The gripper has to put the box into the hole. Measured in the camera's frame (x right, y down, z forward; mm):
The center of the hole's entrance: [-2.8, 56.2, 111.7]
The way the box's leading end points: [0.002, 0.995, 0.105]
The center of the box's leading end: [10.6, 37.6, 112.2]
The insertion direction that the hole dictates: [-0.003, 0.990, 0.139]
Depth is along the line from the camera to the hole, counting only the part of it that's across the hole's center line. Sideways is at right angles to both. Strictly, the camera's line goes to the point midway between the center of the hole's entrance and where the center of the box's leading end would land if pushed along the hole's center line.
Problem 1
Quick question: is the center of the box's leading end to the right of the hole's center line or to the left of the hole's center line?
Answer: right

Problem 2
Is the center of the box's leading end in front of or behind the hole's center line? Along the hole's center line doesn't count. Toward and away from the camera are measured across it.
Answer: behind

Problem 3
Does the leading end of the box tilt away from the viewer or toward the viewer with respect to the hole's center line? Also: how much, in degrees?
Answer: 2° toward
